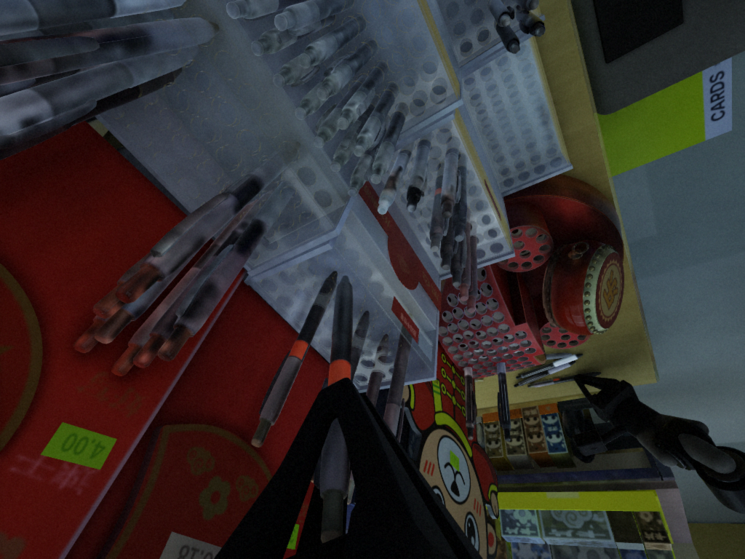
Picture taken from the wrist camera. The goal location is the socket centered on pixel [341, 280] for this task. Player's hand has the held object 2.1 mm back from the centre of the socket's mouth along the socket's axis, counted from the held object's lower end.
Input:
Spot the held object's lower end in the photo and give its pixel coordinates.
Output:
(345, 277)
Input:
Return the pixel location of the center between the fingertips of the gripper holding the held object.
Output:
(344, 393)
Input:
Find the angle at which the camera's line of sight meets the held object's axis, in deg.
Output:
33
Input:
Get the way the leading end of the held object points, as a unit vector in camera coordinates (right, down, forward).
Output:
[-0.04, -0.55, 0.84]
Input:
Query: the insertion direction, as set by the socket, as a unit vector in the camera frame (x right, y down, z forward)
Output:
[0.17, -0.65, 0.74]
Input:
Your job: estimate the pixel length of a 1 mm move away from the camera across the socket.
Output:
1.1
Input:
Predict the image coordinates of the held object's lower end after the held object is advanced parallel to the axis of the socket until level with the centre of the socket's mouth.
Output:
(346, 274)
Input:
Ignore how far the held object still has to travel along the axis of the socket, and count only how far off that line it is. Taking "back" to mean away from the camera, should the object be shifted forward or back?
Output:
back
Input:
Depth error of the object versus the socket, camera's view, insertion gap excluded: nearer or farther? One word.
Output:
nearer
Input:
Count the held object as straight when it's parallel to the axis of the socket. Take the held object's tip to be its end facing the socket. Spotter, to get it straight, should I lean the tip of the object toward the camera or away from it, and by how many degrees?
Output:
Toward the camera, 11°
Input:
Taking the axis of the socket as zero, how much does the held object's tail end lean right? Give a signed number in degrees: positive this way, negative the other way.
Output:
9
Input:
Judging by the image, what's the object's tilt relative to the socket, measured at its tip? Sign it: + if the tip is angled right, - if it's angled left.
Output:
-9°
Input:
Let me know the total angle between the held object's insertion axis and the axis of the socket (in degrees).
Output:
14
